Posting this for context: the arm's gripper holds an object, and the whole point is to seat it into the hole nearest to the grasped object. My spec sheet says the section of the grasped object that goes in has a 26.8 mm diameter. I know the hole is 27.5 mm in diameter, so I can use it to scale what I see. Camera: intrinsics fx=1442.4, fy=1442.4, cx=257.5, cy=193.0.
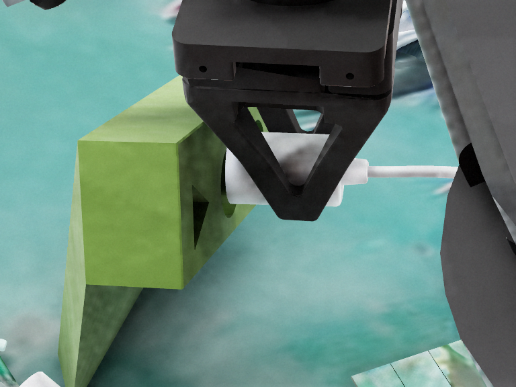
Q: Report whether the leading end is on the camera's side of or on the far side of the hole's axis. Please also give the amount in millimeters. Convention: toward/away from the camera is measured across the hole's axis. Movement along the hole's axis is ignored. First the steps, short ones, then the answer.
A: Leading end at (231, 167), hole at (230, 181)
Gap along the axis ≈ 2.1 mm
Pushed straight in, it lands at (225, 167)
Its miss has a component of 4.6 px towards the camera
Scale that way ≈ 0.67 px/mm
Offset = 4.6 / 0.67 = 6.9 mm
Answer: camera's side, 6.9 mm
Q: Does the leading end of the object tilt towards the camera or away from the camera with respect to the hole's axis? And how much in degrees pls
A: towards, 5°
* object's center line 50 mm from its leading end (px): (366, 171)
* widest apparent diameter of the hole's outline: 74 px
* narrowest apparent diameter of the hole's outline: 18 px
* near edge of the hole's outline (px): (220, 181)
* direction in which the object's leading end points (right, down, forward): [-0.99, -0.03, 0.15]
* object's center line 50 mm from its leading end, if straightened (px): (365, 171)
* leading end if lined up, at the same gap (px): (235, 181)
